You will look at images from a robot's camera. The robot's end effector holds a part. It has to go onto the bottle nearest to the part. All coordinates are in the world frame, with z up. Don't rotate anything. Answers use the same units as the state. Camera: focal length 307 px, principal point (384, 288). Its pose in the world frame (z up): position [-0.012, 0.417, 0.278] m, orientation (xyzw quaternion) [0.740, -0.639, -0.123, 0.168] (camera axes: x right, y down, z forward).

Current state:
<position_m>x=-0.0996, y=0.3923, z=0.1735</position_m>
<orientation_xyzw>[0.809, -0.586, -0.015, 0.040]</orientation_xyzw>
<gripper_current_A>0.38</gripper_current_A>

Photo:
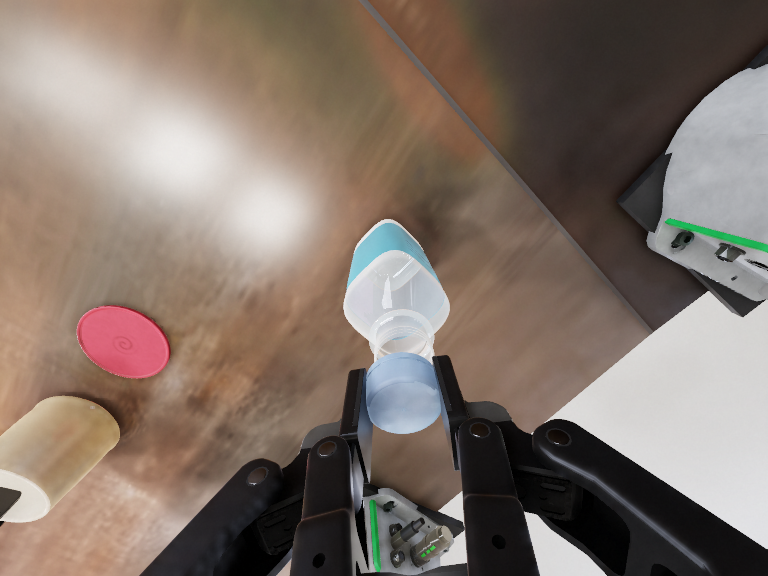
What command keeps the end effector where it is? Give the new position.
x=-0.0996, y=0.3923, z=0.1735
